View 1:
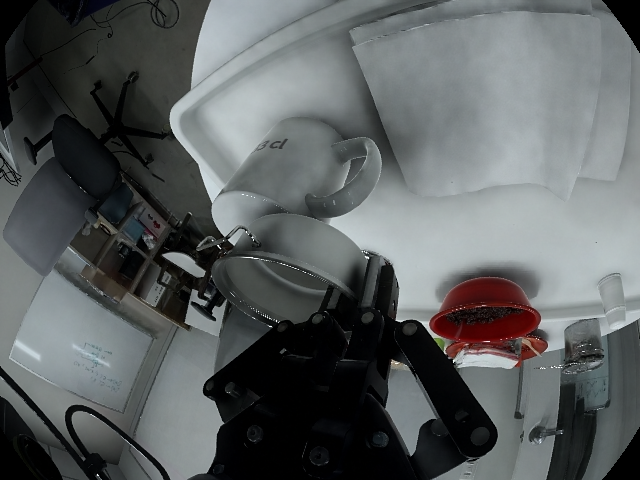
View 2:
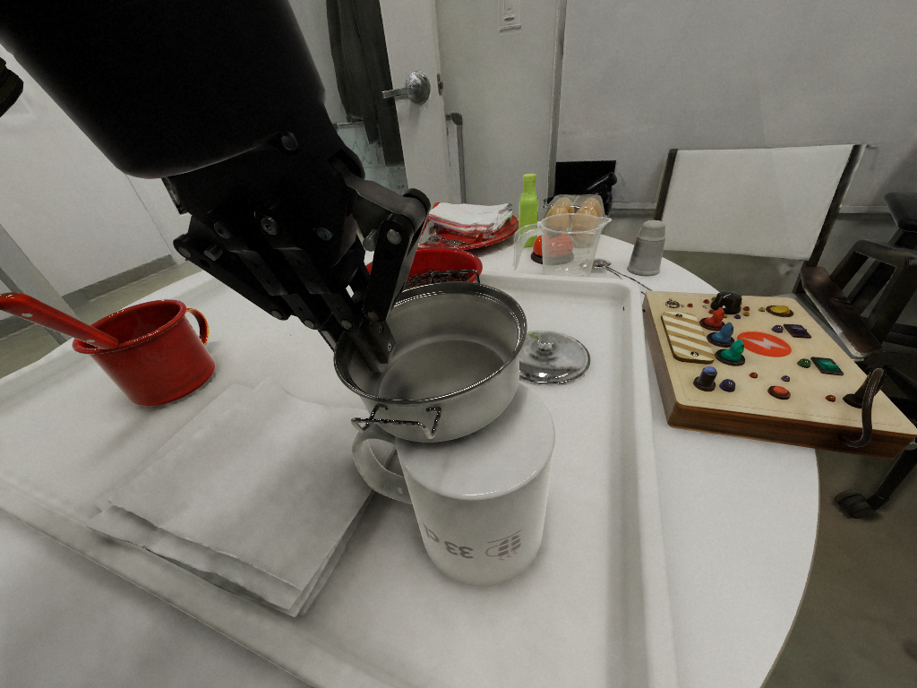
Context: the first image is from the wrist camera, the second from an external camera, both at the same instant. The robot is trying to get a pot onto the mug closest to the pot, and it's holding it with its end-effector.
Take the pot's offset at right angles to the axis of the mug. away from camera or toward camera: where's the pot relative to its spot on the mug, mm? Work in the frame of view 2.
away from camera, 30.8 mm
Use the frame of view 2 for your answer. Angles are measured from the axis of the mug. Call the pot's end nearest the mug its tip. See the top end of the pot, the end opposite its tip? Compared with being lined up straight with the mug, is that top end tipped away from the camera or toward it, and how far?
Toward the camera, 2 degrees.
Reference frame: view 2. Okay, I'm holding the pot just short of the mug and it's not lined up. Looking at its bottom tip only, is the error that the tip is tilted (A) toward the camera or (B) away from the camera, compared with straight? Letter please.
B
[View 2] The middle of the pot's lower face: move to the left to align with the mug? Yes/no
No
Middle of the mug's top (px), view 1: (261, 236)
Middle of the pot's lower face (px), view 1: (305, 258)
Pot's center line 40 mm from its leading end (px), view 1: (285, 310)
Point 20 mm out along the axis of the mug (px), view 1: (249, 260)
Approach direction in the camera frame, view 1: [0.29, -0.78, 0.55]
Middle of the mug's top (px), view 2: (473, 423)
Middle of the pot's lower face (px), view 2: (442, 382)
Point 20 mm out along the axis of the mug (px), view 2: (471, 395)
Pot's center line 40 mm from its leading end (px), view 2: (428, 327)
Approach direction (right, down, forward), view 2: [0.08, 0.81, 0.58]
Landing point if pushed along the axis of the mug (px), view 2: (443, 386)
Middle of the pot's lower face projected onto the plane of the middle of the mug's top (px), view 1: (307, 254)
